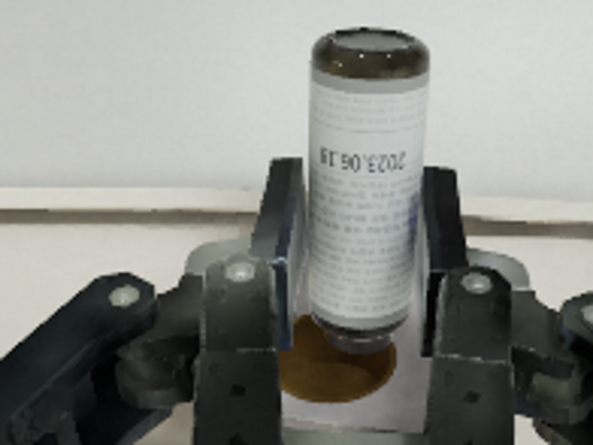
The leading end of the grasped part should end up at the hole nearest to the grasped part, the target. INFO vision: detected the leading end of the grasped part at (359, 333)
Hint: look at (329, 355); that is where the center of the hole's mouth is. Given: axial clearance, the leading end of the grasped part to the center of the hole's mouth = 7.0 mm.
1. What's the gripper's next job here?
Swing the grasped part's back end 6° closer to the camera, pivoting on its leading end. Move the grasped part 6.8 mm left. Then slide it straight in.
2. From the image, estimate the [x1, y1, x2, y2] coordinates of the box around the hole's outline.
[267, 315, 390, 398]
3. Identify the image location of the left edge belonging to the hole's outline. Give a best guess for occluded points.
(267, 353)
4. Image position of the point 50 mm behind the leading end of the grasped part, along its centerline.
(367, 129)
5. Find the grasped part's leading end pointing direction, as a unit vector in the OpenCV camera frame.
[-0.07, 0.84, 0.53]
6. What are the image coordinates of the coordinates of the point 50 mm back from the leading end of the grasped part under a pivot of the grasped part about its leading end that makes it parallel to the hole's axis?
(366, 139)
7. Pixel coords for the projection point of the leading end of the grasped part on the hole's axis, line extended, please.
(329, 332)
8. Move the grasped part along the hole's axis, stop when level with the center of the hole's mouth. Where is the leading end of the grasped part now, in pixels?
(358, 355)
